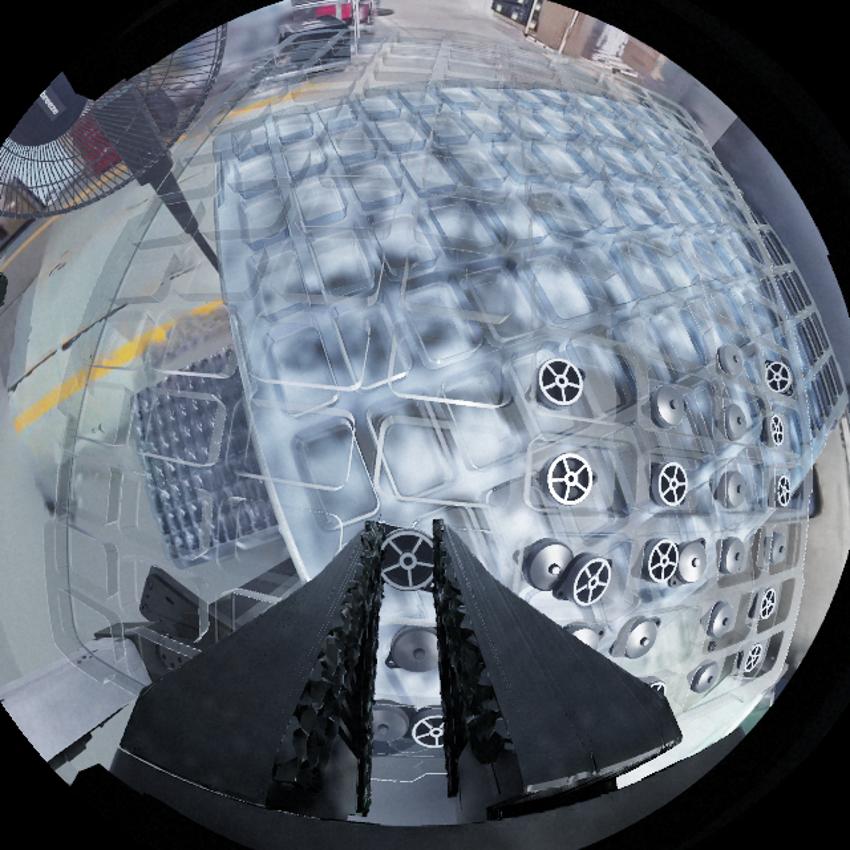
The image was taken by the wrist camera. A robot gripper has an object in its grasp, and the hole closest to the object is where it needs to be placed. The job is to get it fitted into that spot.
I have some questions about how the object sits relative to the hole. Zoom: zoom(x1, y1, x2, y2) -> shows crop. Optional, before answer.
zoom(240, 370, 560, 690)
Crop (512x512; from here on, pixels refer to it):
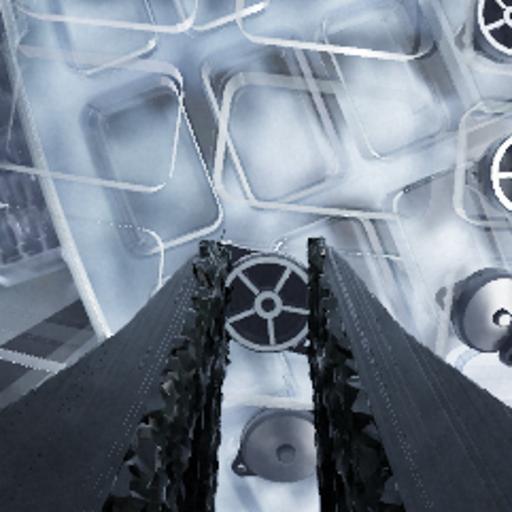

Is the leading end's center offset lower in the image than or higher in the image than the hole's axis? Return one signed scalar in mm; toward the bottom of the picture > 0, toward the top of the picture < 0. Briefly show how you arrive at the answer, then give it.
Leading end at [267, 298], hole at [306, 315]
Gap along the axis ≈ 1.2 mm
Pushed straight in, it lands at [267, 297]
Its miss has a component of 18.7 px toward the top of the picture
Scale that way ≈ 4.99 px/mm
Offset = 18.7 / 4.99 = 3.7 mm
=> -3.7
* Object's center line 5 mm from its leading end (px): [268, 303]
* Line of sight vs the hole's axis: 14°
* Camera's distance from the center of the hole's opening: 11.0 cm
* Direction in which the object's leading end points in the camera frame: [-0.05, 0.21, 0.98]
